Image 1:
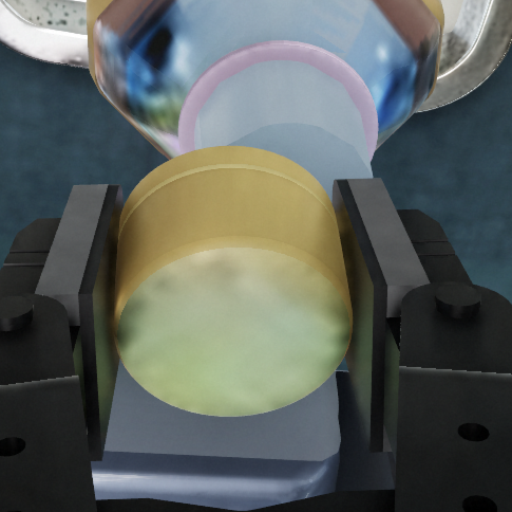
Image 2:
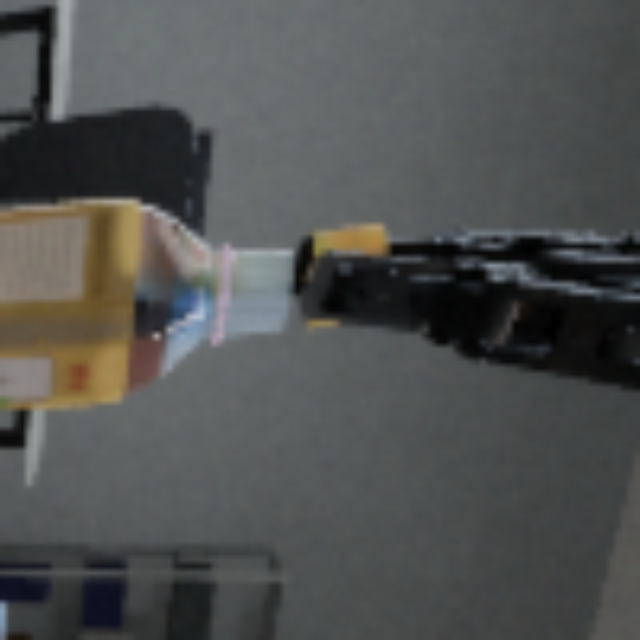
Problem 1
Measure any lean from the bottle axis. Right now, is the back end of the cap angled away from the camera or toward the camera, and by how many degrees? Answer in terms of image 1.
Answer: Away from the camera, 5 degrees
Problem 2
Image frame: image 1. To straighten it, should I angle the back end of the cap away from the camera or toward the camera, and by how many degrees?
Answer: Toward the camera, 5 degrees
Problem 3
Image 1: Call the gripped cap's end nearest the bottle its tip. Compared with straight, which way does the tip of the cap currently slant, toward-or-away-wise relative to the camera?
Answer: Toward the camera
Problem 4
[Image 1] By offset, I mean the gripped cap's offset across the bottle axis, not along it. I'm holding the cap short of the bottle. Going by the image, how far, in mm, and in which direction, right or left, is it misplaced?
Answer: 9.3 mm, left
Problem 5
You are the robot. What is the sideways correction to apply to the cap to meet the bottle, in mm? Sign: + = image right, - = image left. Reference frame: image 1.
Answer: +9.3 mm
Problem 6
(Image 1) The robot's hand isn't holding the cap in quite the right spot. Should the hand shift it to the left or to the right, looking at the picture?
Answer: It should shift it to the right.
